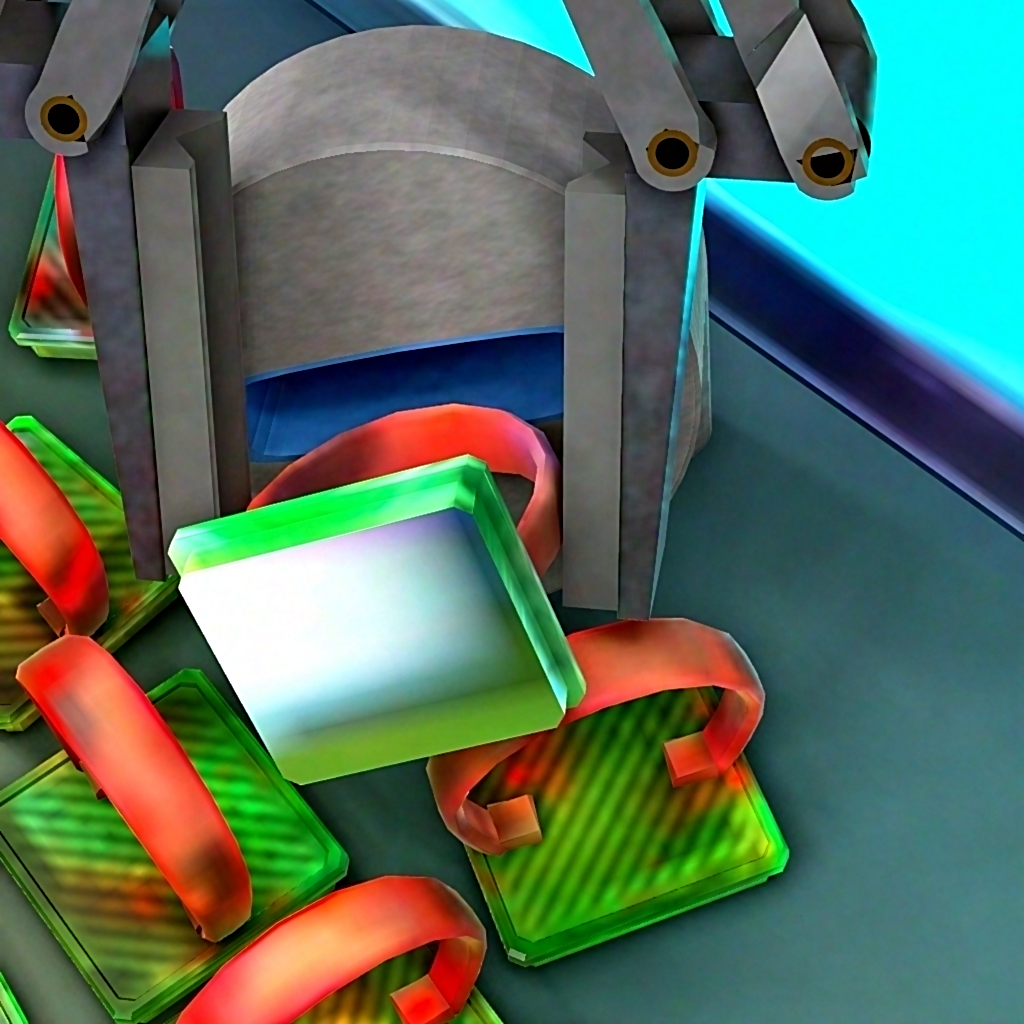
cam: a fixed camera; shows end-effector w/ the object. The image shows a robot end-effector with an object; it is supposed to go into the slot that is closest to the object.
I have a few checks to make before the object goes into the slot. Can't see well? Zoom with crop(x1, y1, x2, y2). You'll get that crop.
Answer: crop(0, 200, 590, 790)
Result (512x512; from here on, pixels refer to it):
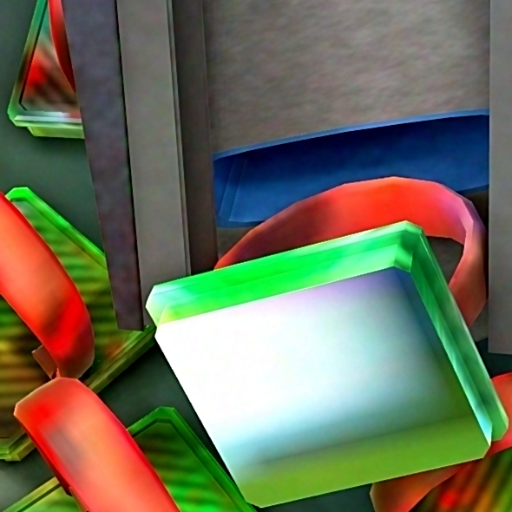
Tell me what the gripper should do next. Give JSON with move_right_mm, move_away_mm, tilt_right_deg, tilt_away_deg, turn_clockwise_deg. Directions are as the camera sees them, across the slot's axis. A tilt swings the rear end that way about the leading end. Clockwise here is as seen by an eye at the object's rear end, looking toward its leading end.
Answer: {"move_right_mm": -1.2, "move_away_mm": -6.2, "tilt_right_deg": 0, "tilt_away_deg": 1, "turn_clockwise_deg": 0}
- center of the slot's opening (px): (359, 169)
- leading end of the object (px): (359, 208)
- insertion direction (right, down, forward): [0.08, -0.61, 0.79]
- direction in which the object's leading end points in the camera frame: [0.08, -0.60, 0.80]
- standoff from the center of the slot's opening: 2.3 mm
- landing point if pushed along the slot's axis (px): (361, 200)
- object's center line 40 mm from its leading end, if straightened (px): (330, 363)
